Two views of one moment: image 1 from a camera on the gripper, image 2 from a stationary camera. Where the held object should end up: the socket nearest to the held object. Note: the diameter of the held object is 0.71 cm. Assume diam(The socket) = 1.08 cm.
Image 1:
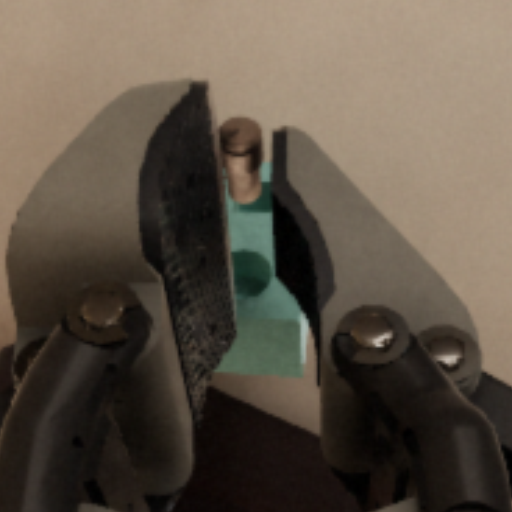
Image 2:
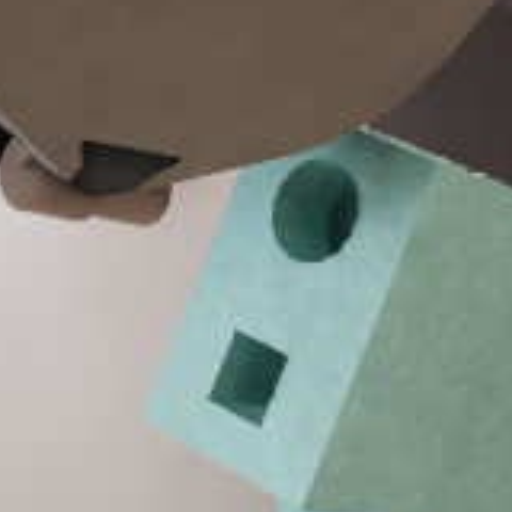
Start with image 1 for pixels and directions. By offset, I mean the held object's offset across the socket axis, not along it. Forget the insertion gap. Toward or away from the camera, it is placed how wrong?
Too far away from the camera

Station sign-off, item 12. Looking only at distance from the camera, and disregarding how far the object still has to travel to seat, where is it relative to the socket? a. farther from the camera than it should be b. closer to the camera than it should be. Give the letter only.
a

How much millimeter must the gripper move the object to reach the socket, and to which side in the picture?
2.1 mm to the left

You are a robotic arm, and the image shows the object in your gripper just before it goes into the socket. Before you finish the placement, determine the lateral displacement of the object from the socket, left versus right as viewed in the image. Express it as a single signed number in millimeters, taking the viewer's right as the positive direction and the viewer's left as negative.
+2.1 mm

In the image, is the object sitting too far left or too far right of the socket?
Right
